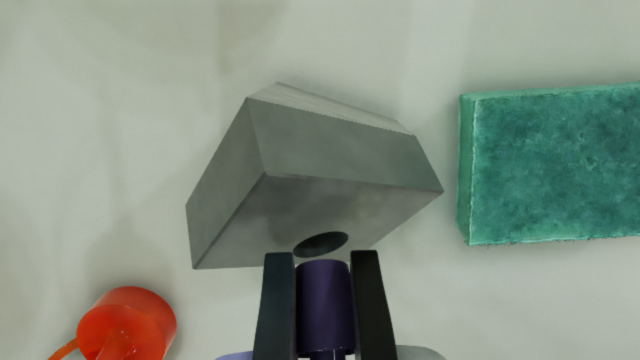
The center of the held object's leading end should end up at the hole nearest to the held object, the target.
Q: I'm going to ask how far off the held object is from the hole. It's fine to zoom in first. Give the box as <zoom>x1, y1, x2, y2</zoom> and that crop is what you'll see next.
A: <zoom>200, 140, 420, 360</zoom>
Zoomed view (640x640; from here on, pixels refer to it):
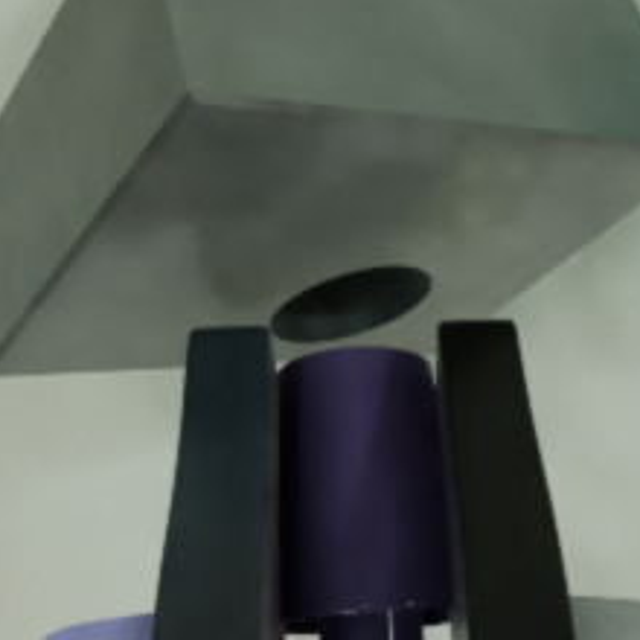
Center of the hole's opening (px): (351, 306)
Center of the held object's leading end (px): (353, 370)
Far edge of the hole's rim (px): (359, 333)
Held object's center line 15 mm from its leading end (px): (364, 529)
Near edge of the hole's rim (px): (342, 274)
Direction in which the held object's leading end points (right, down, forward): [-0.06, -0.86, 0.50]
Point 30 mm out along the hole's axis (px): (435, 584)
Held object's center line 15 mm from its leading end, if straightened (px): (398, 522)
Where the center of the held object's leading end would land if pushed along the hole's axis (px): (326, 278)

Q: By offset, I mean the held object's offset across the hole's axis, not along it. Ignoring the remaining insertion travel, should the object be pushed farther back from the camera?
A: Yes.

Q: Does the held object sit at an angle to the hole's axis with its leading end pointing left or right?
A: Right

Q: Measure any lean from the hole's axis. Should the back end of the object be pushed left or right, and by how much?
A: Right, 12°
